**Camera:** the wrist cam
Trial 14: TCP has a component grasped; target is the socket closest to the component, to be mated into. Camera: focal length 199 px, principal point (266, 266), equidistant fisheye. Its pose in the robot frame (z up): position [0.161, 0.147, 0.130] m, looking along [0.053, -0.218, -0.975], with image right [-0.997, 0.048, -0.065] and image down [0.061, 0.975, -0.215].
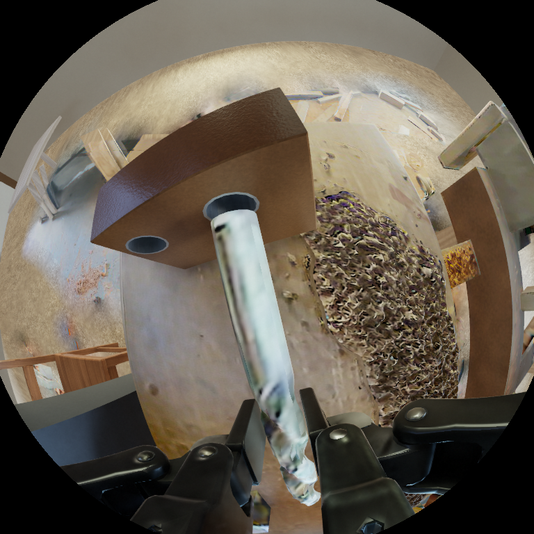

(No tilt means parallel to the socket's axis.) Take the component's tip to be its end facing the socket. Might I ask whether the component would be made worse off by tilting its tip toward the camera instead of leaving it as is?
Yes
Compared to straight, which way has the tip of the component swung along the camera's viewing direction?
Toward the camera
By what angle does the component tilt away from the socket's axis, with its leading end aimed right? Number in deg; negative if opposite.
-2
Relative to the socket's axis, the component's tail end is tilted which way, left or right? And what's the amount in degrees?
2° right
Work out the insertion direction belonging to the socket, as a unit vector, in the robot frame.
[0.16, -0.99, 0.00]
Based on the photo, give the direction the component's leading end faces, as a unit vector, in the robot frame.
[0.17, -0.97, 0.15]
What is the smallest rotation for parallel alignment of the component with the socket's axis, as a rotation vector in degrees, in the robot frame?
[8, 1, 0]
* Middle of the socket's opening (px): (231, 209)
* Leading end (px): (233, 219)
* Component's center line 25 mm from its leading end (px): (247, 283)
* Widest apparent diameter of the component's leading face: 47 px
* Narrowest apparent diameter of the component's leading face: 16 px
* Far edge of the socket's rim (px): (233, 221)
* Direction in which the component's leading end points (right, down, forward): [-0.23, -0.97, 0.08]
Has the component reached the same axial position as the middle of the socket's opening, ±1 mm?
No
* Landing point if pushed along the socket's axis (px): (231, 208)
